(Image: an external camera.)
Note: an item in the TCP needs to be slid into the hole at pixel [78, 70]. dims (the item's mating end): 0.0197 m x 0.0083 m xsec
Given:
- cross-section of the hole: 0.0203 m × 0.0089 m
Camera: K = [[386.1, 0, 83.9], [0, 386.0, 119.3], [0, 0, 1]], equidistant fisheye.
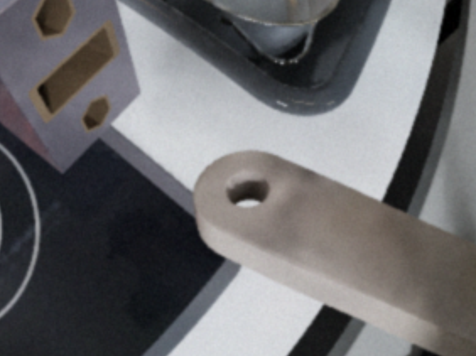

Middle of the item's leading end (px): [205, 183]
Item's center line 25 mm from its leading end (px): [322, 237]
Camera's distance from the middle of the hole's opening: 8.2 cm
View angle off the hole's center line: 50.0°
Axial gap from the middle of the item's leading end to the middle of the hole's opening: 32.8 mm
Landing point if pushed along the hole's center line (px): [87, 109]

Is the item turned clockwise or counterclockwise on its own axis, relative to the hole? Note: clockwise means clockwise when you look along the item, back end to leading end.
Clockwise

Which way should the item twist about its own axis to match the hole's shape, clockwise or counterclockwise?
Counterclockwise

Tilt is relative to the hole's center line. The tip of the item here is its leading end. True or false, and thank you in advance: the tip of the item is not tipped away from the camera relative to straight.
False

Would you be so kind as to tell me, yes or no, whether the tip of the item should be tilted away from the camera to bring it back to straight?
No

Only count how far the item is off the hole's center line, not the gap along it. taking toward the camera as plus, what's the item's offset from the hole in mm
-10.1 mm

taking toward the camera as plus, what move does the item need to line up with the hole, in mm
+10.1 mm

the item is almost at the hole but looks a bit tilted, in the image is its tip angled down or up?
its tip is angled down.
